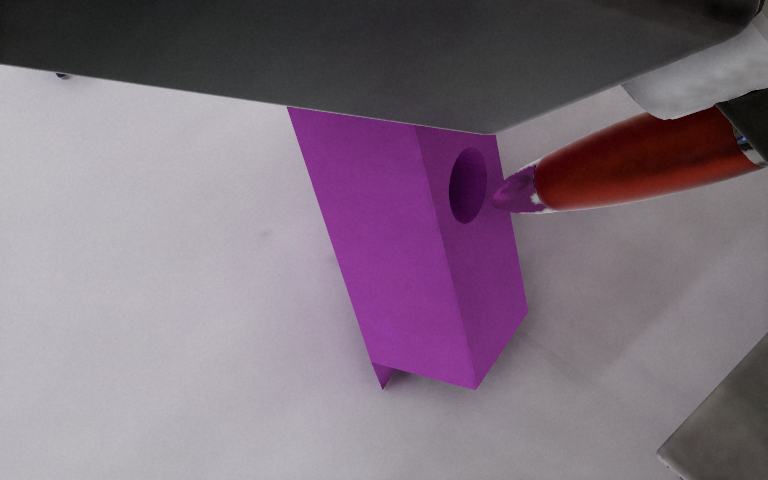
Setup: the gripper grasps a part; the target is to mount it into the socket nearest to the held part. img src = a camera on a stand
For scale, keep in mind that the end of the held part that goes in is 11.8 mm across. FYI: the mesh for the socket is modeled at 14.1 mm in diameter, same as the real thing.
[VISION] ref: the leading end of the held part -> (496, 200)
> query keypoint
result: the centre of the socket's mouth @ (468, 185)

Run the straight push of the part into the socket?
Not yet. Tilt the part's back end 15 deg down in the image and 23 deg away from the camera, pivoting on its leading end. Move the part 2 mm up in the image and 6 mm towards the camera. Then push it straight in.
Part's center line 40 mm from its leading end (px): (675, 149)
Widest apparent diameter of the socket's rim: 77 px
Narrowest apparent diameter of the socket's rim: 37 px
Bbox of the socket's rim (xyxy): [449, 147, 486, 223]
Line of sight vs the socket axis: 61 deg
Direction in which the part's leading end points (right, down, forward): [-0.55, 0.15, 0.82]
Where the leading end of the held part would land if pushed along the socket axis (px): (483, 198)
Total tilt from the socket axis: 27 deg
